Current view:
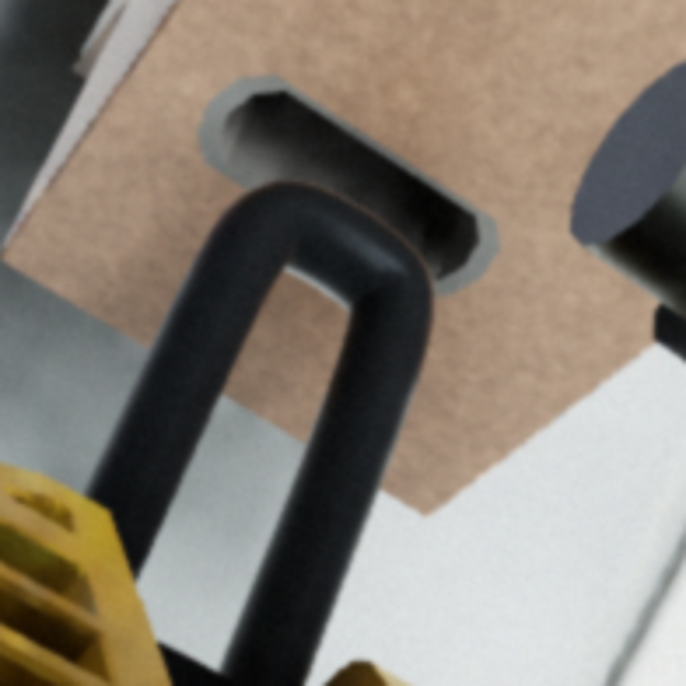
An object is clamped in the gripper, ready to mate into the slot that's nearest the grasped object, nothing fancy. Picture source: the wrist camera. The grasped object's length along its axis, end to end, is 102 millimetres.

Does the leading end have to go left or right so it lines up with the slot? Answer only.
Left
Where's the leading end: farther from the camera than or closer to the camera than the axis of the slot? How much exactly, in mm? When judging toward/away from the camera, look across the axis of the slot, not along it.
Closer, 1.8 mm
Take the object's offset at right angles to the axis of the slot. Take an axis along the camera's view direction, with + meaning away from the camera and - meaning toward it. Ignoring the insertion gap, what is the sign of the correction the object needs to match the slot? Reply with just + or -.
+
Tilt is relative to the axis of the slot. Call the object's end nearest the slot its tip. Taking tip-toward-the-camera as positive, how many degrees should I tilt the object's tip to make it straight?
-13.0 degrees
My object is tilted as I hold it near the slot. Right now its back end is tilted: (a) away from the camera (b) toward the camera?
a
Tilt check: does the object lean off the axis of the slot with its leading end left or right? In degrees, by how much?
Right, 1.2 degrees
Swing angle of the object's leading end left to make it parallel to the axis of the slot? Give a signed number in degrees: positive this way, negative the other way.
+1.2
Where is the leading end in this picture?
(350, 213)
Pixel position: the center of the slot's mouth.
(348, 191)
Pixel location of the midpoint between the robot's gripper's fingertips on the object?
(182, 631)
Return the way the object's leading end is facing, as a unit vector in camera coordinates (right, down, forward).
[0.36, -0.88, 0.32]
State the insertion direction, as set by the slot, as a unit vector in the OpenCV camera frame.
[0.29, -0.80, 0.52]
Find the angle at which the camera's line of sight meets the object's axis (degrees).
59.6 degrees
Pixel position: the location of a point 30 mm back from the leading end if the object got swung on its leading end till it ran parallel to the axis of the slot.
(235, 507)
